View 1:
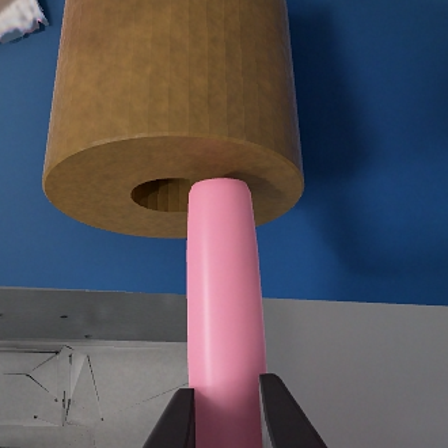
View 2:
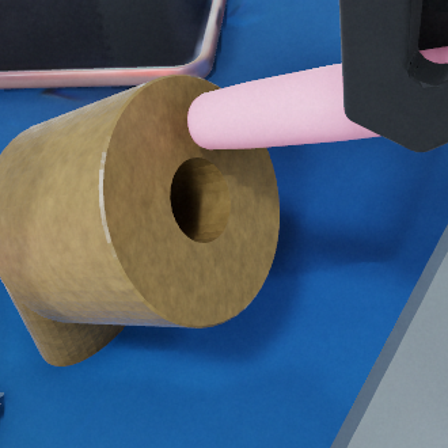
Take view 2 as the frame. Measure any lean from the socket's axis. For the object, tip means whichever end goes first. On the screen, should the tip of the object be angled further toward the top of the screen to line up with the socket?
No
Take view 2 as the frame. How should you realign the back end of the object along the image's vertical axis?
Tilt it up
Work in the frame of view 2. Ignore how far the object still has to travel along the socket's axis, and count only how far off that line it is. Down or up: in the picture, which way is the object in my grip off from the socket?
up
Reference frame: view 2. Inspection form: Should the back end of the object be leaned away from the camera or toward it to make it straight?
The back end should be leaned 5° toward the camera.
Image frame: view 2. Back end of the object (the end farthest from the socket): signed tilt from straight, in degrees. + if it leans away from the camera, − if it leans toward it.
5°
